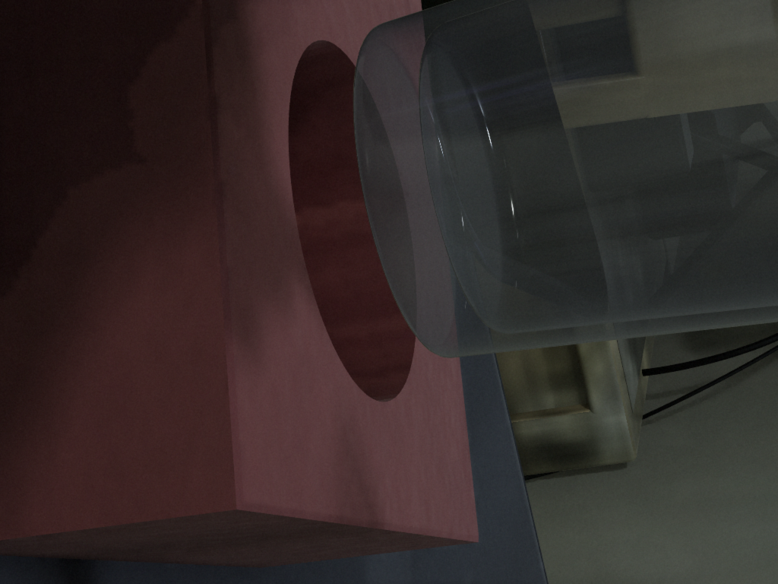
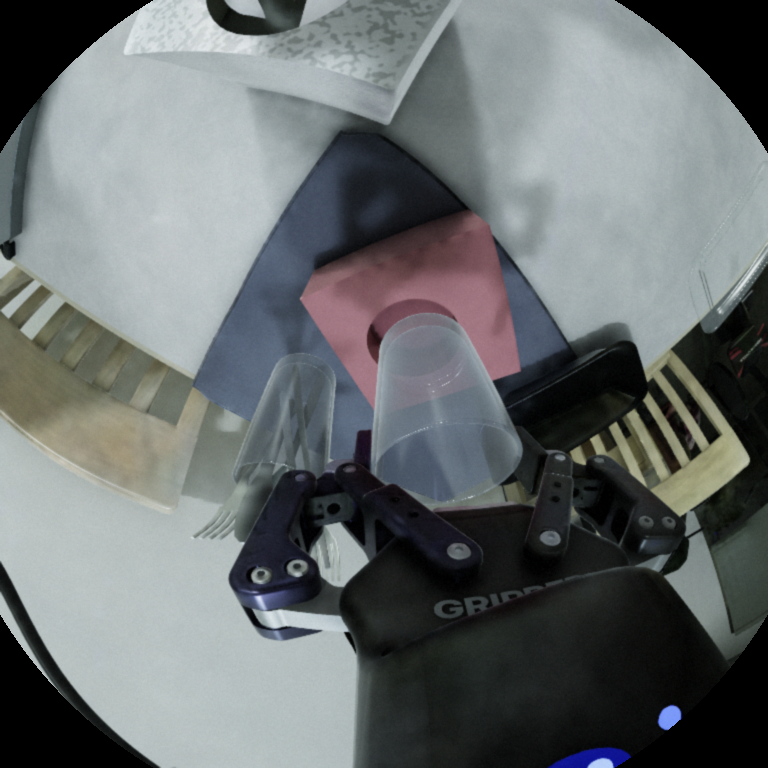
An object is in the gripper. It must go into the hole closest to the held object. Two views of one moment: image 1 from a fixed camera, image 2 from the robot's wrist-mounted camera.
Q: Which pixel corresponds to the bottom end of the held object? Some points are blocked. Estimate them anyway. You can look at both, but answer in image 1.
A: [409, 193]

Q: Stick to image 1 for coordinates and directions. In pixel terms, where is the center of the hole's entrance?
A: [359, 220]

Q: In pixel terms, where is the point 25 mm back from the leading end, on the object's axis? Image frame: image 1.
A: [536, 166]

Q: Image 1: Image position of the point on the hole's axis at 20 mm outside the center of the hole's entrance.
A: [461, 201]

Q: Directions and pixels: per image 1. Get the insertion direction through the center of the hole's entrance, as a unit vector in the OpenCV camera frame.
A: [-0.94, 0.16, 0.29]

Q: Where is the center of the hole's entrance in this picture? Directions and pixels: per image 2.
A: [414, 341]

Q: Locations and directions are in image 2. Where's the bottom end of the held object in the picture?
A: [424, 351]

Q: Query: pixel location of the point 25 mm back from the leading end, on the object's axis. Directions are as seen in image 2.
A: [429, 374]

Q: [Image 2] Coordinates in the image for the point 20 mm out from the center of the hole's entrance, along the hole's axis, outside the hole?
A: [416, 357]

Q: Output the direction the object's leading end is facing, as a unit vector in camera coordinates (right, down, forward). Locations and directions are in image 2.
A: [-0.02, -0.67, 0.74]

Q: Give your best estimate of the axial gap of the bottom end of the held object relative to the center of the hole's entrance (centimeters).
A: 0.87

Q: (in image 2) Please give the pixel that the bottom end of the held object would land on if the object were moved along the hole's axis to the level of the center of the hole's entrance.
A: [423, 344]

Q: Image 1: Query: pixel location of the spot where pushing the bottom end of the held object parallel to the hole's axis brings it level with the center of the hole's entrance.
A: [366, 201]

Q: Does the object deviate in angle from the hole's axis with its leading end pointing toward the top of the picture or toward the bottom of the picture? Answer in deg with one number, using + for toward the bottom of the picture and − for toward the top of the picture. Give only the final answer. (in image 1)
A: 1

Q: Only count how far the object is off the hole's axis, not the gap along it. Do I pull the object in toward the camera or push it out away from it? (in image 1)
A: Pull it in toward the camera, 6.6 mm.

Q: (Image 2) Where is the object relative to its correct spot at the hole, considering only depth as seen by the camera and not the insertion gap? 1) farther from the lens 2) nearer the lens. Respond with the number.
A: 1

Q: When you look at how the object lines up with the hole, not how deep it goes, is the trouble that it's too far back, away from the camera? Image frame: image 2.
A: Yes
